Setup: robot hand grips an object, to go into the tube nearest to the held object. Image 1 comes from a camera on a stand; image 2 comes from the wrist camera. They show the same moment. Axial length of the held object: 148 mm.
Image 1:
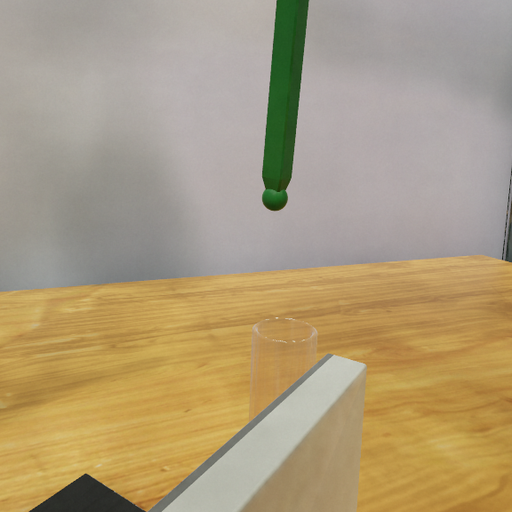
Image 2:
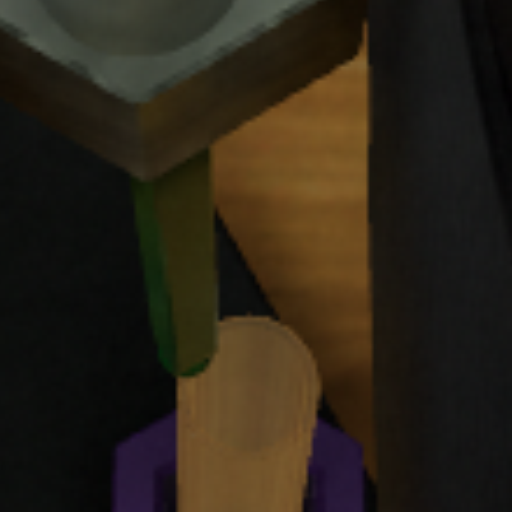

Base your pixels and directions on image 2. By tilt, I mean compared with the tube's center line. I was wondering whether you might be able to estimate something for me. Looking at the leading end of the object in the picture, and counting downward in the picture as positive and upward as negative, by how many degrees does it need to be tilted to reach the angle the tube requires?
+6°
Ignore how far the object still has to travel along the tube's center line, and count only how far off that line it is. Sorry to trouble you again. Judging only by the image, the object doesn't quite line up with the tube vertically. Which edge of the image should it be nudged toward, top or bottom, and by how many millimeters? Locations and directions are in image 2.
Top, 3.2 mm
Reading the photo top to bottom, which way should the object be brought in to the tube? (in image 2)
Toward the top
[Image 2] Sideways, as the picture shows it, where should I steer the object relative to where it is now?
Further right
